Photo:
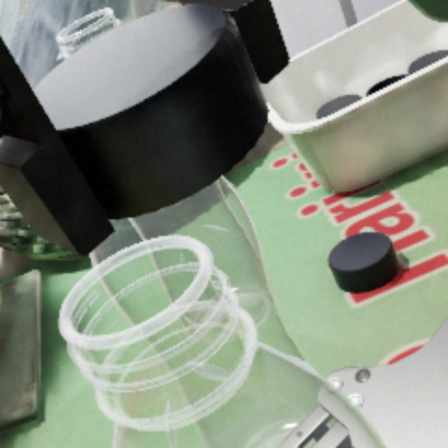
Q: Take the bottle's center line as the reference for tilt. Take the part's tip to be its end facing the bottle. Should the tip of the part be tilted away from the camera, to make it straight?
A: No

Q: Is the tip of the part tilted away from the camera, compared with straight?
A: Yes

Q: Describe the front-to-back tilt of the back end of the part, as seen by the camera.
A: Leaning toward the camera

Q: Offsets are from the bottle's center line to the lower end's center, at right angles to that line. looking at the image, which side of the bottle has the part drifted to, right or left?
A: right

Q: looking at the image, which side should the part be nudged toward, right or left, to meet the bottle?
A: left

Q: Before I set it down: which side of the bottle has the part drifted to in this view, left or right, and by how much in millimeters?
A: Right, 17.7 millimeters
